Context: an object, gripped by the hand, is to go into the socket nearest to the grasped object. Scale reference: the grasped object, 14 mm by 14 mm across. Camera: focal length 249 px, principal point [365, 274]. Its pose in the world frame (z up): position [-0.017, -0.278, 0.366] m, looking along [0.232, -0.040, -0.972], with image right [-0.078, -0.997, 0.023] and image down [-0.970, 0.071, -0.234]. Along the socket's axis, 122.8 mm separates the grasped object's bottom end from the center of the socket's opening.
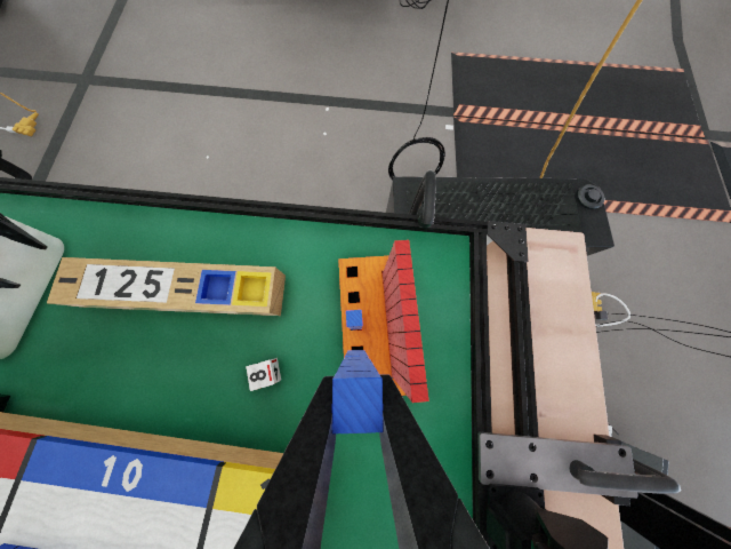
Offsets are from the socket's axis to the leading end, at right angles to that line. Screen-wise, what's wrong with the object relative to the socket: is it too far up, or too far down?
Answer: It's too far up on the screen.
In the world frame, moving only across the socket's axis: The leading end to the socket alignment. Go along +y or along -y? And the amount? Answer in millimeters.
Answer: +y, 0.2 mm
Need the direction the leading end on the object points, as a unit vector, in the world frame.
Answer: [0.00, 0.02, -1.00]
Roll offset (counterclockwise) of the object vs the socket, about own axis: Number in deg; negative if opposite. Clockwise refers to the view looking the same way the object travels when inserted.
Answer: -4
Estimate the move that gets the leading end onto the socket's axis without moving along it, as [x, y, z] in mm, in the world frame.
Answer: [-2.8, 0.2, 0.0]
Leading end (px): [356, 359]
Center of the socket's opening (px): [357, 352]
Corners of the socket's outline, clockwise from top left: [350, 346], [363, 345], [364, 358], [351, 359]
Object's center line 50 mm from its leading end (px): [356, 366]
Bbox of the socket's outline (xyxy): [350, 345, 364, 359]
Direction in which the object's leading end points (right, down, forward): [-0.04, 0.24, 0.97]
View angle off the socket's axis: 4°
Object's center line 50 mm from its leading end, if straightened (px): [355, 366]
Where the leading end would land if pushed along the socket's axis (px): [357, 350]
